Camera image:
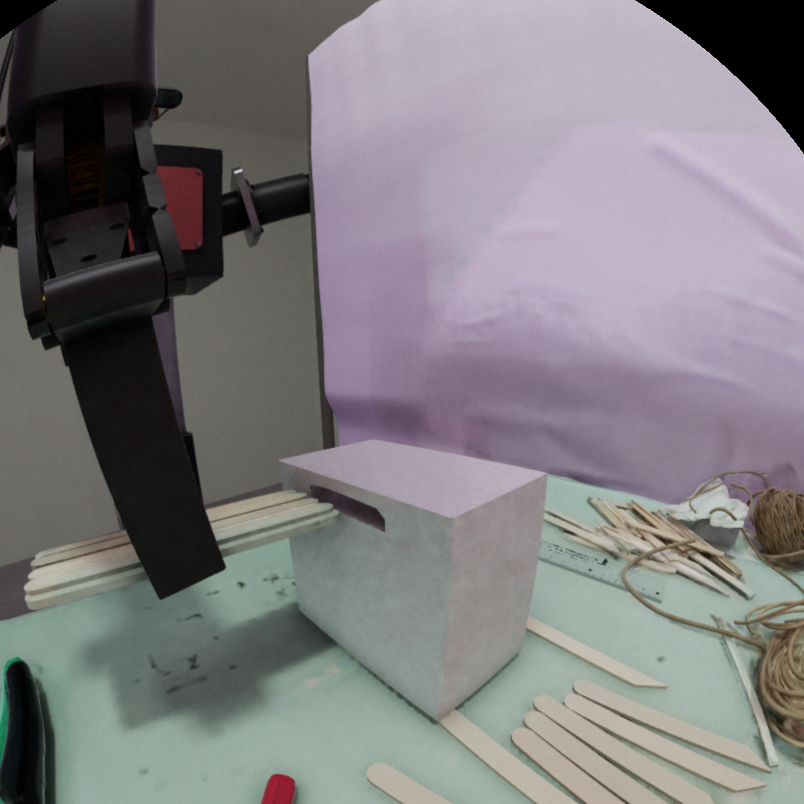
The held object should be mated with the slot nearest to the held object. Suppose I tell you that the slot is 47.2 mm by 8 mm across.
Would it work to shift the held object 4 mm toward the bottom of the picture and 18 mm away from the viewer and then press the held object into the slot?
No. That move goes the wrong way. Move the held object 4 mm toward the bottom of the picture and 18 mm toward the viewer. Then slide it straight in.
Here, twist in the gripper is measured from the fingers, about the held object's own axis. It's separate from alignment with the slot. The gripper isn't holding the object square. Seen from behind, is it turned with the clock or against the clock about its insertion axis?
It's turned against the clock.
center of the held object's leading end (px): [314, 501]
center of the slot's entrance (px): [343, 504]
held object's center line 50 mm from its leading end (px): [197, 532]
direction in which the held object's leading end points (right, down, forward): [0.81, -0.21, 0.55]
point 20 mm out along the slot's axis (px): [296, 518]
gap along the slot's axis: 2 mm
